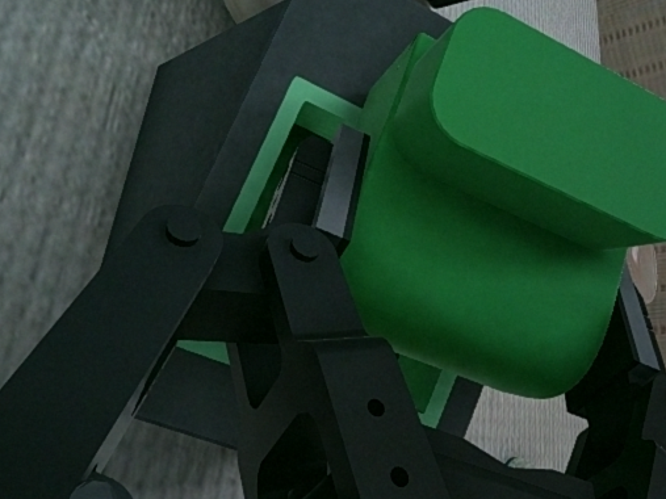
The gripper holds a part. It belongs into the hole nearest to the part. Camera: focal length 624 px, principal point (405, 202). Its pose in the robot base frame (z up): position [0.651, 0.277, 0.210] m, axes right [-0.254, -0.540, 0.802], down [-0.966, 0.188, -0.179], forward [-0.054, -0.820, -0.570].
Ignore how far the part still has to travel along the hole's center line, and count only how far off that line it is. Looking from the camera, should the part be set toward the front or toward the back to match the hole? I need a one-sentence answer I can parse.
It should be set toward the front.

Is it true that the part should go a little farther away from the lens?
No

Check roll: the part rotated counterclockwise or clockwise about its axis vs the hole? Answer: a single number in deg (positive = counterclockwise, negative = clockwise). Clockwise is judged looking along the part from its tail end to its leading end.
1

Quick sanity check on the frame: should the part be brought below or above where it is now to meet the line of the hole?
Below

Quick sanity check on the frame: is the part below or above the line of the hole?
Above

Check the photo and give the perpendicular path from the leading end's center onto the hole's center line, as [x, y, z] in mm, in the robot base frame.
[-0.8, 14.8, -11.3]

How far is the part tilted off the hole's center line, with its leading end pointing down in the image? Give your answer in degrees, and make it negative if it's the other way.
8

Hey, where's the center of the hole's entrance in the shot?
(366, 261)

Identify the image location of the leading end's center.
(437, 239)

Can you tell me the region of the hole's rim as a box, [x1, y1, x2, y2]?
[197, 99, 509, 415]

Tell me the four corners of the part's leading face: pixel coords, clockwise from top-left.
(370, 86), (564, 180), (505, 393), (282, 311)

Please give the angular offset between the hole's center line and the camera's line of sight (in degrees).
15°

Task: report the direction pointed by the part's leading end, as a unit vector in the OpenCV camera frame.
[-0.33, 0.17, 0.93]

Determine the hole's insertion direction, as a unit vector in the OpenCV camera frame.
[-0.31, 0.03, 0.95]

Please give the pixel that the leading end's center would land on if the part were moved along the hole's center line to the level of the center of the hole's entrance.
(428, 238)
